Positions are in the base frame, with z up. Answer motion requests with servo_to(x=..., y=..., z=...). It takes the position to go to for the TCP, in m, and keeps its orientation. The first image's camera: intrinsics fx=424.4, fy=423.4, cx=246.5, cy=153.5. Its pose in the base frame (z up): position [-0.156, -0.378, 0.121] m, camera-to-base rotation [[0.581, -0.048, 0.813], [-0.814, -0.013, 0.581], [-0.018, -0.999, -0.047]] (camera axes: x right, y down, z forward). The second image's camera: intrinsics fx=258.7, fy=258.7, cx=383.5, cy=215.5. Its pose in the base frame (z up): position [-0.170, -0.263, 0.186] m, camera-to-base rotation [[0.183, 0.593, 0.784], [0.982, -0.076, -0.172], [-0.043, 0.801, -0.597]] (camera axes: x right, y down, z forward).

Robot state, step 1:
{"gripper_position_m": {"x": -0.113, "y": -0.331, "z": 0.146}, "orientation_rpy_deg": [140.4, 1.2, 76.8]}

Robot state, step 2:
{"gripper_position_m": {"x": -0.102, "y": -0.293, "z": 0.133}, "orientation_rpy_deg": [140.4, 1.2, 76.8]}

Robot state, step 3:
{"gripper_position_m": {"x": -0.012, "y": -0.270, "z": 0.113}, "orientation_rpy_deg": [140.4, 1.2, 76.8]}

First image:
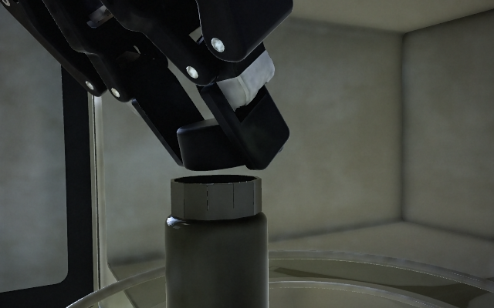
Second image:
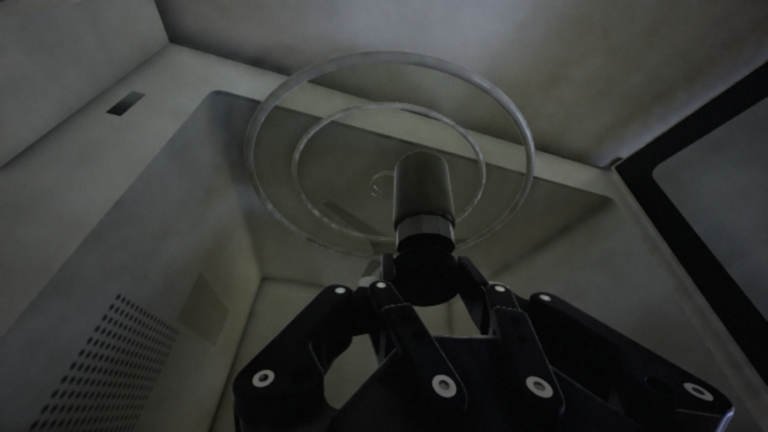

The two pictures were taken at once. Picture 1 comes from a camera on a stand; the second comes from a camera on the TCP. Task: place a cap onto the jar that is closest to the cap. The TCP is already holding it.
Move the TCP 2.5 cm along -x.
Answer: servo_to(x=-0.037, y=-0.270, z=0.113)
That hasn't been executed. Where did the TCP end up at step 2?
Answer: {"x": -0.102, "y": -0.293, "z": 0.133}
